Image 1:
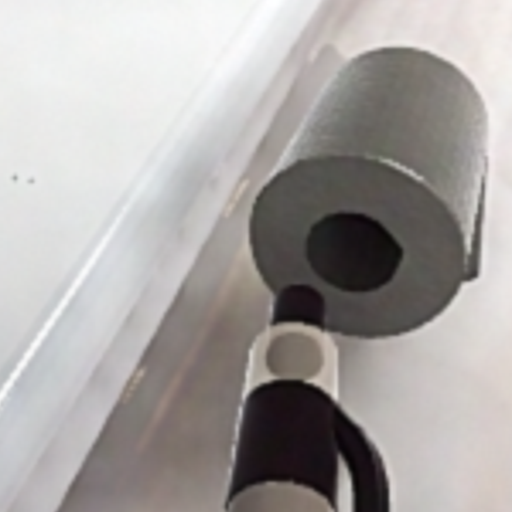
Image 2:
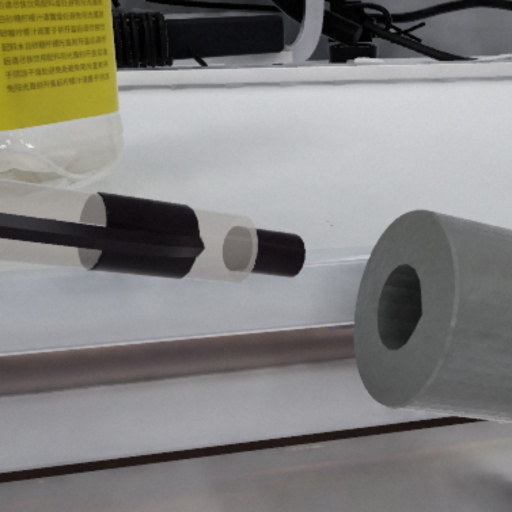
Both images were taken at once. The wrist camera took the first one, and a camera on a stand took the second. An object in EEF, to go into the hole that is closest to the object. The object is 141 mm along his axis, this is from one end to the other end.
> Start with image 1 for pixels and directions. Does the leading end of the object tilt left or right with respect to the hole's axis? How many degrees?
left, 11 degrees
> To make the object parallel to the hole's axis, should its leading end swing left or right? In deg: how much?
right, 11 degrees
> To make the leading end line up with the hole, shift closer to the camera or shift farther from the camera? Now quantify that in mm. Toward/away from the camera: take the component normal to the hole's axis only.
farther, 3.4 mm
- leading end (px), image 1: (299, 304)
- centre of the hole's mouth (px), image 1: (354, 253)
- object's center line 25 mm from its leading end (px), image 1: (285, 448)
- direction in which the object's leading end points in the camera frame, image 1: [0.03, -0.59, 0.80]
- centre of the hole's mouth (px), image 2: (399, 307)
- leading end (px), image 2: (293, 255)
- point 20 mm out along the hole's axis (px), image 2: (291, 288)
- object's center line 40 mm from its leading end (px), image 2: (47, 225)
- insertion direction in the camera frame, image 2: [0.89, 0.16, 0.42]
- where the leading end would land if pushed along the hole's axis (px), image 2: (399, 276)
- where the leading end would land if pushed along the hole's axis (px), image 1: (333, 225)
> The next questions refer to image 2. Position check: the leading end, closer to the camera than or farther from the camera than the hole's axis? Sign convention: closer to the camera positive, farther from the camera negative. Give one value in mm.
-2.0
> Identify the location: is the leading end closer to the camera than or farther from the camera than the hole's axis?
farther
